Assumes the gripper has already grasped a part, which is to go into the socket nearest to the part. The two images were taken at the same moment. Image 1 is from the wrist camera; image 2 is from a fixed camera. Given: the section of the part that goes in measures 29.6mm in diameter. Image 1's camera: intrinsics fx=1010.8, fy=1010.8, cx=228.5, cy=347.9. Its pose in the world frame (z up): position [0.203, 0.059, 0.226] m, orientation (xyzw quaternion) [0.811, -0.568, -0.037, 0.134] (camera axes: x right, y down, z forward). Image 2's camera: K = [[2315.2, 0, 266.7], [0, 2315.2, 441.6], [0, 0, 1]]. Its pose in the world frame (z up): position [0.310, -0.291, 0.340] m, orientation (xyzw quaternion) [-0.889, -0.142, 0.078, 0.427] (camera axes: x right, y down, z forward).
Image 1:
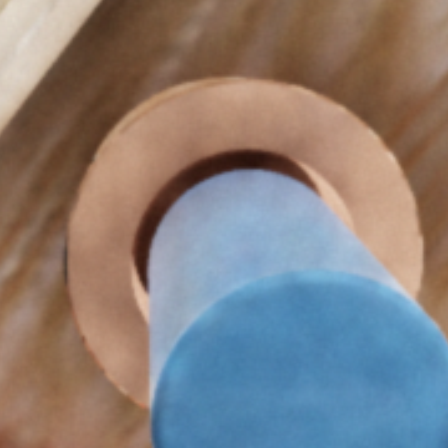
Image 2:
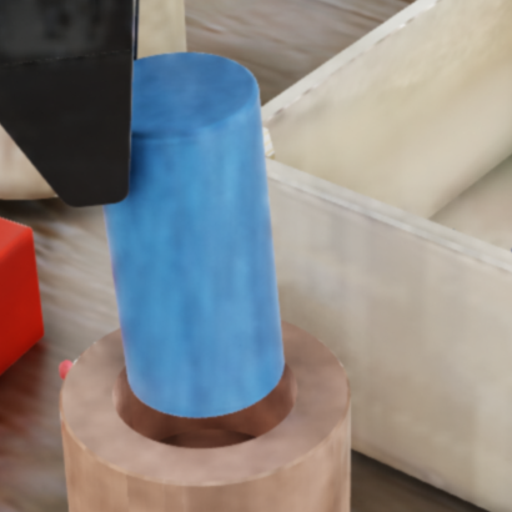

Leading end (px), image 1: (248, 269)
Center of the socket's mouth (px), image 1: (246, 266)
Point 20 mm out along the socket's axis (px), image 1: (262, 293)
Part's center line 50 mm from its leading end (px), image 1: (297, 387)
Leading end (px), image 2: (206, 371)
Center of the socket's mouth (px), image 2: (204, 390)
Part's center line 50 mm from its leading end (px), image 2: (180, 141)
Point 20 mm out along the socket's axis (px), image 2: (201, 304)
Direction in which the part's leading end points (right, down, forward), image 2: [0.07, 0.79, 0.61]
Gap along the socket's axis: 4 mm
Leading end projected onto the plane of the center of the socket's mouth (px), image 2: (207, 390)
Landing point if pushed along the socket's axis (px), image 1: (245, 263)

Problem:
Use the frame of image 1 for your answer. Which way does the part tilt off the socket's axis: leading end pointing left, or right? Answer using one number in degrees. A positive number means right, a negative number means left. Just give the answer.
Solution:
0.6

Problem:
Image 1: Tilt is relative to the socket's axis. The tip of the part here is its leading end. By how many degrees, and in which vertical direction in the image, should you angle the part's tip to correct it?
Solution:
3.2° down

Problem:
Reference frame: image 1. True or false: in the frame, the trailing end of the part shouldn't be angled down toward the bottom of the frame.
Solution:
True

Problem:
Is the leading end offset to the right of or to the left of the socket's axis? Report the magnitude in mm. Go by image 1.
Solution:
0 mm

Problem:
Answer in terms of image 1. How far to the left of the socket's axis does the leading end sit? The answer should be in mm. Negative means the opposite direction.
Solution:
0
